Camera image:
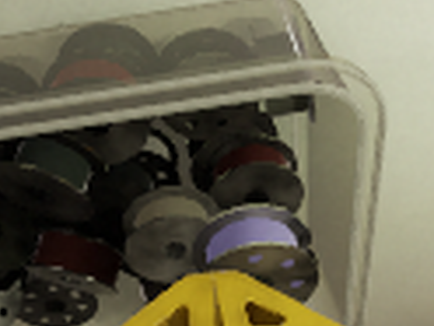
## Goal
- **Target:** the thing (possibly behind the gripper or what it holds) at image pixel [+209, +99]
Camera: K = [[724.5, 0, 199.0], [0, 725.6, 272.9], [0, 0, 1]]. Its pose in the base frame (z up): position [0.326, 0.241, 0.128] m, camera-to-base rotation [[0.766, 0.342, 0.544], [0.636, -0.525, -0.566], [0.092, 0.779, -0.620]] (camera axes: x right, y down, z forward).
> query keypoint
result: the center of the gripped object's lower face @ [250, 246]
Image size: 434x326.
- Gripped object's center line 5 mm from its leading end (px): [254, 268]
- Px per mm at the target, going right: 5.1
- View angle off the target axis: 38 deg
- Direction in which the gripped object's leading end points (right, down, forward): [-0.10, -0.77, 0.63]
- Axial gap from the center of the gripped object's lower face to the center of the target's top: 33.8 mm
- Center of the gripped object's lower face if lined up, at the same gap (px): [229, 225]
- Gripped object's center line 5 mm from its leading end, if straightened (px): [254, 268]
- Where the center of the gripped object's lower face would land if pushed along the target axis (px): [227, 121]
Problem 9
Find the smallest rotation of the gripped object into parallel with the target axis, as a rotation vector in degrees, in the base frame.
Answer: [1, 0, 0]
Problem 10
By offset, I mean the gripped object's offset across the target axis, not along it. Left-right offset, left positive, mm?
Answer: -2.9 mm
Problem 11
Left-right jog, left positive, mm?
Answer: 2.9 mm
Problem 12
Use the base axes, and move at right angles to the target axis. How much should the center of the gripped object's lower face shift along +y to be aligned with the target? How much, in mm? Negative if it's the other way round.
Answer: 2.1
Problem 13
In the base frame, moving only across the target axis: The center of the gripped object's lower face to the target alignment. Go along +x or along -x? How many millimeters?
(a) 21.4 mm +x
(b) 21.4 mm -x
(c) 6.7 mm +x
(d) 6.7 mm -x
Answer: d
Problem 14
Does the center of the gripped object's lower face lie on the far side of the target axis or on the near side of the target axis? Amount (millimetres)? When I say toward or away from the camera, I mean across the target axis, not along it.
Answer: 6.4 mm to the far side
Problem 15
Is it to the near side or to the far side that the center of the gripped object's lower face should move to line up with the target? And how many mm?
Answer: 6.4 mm to the near side
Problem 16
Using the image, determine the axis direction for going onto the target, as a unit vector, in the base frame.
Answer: [0.00, 0.00, -1.00]
